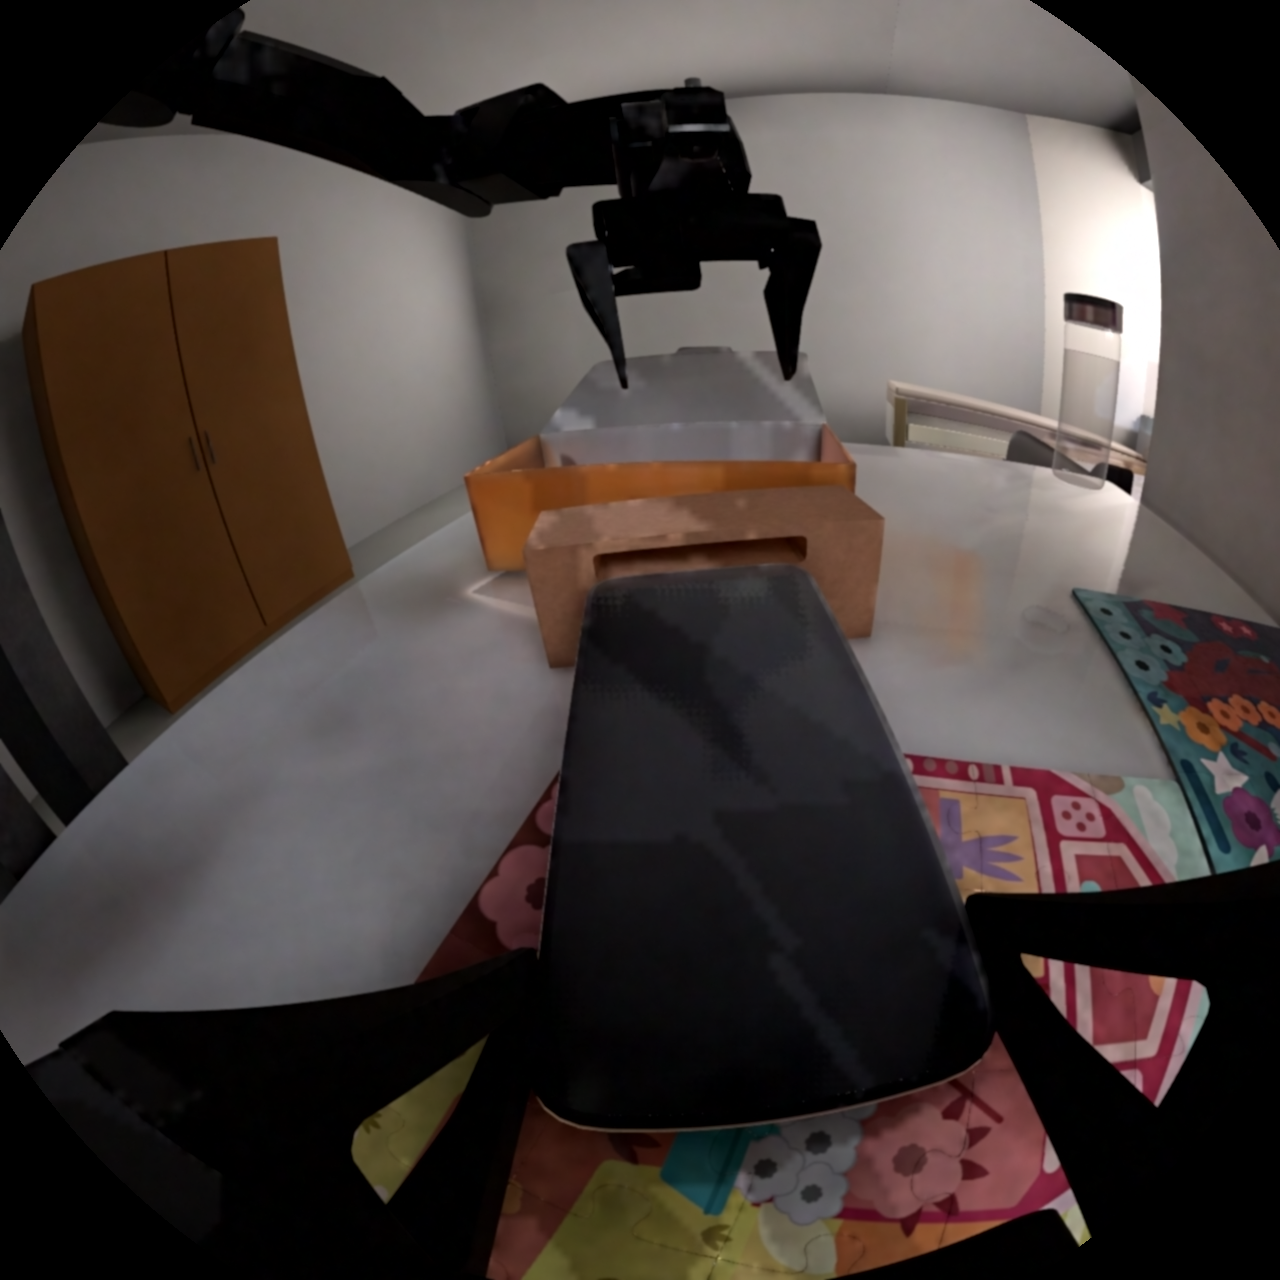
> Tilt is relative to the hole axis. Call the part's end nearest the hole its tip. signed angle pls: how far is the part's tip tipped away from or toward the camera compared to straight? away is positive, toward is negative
-3°

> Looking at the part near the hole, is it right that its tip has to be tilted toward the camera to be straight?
No

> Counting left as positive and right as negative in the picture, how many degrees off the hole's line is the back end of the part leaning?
2°

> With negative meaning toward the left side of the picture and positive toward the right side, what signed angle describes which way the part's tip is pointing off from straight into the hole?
+2°

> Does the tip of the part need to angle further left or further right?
Further left

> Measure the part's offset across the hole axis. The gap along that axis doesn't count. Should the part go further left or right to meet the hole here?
right

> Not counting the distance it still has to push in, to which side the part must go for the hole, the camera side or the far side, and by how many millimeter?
To the camera side, 6 mm.
